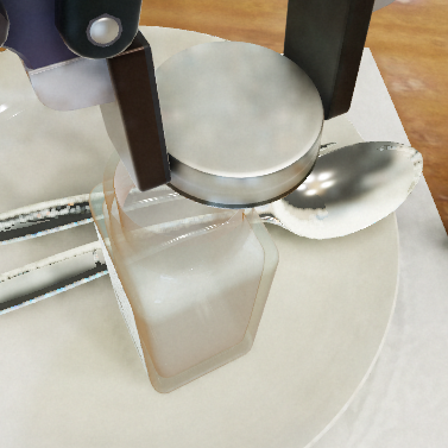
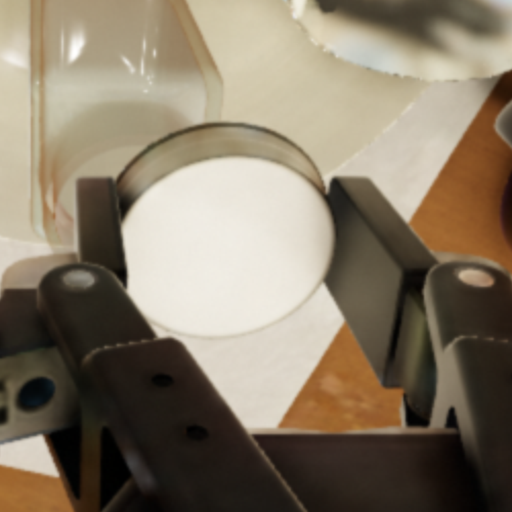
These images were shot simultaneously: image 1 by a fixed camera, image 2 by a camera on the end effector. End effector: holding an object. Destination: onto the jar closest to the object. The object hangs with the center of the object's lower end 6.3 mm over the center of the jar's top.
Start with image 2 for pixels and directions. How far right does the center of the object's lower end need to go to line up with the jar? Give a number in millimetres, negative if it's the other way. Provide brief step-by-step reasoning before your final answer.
Leading end at [213, 220], jar at [134, 216]
Gap along the axis ≈ 6.3 mm
Pushed straight on, it lands at [207, 203]
Its miss has a component of 74.5 px right
Scale that way ≈ 4.99 px/mm
Offset = 74.5 / 4.99 = 14.9 mm
Answer: -14.9
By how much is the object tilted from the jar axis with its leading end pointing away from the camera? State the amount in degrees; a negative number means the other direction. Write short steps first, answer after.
Leading end at [213, 220]
10 mm back along its center line: [222, 249]
If it were straight, that would be at [222, 249]
The difference has a component of 0.0 px farther from the camera
At about 4.36 px/mm, that's 0.0 / 4.36 = 0.0 mm
Its back end leans asin(0.0 / 10) = 0° that way
Answer: 0
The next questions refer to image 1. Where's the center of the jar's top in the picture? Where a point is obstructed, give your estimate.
[182, 178]
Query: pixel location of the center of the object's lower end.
[231, 133]
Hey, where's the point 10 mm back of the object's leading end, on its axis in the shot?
[234, 106]
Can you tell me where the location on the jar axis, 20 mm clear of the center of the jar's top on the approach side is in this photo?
[180, 125]
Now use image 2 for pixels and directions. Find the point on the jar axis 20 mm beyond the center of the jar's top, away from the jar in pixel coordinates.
[145, 274]
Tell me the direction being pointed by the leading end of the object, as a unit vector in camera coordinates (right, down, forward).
[-0.01, -0.51, 0.86]
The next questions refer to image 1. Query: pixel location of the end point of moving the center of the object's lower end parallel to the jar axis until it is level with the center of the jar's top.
[230, 149]
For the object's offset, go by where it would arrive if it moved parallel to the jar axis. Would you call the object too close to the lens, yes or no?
No
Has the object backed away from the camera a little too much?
Yes
